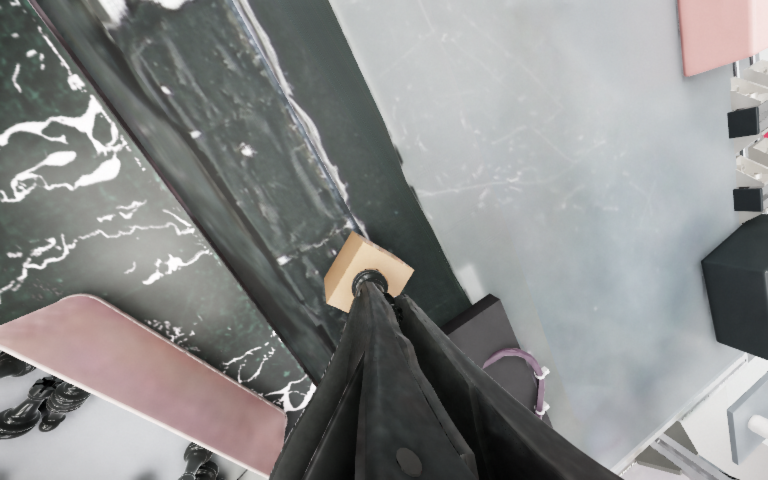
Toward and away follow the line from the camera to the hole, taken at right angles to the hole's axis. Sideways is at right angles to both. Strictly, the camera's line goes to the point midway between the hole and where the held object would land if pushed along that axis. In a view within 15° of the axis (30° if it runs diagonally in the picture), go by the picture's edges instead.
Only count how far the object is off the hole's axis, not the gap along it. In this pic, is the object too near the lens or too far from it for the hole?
Too near

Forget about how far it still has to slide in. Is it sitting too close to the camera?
Yes

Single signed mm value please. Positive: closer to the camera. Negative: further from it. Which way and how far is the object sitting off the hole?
8.3
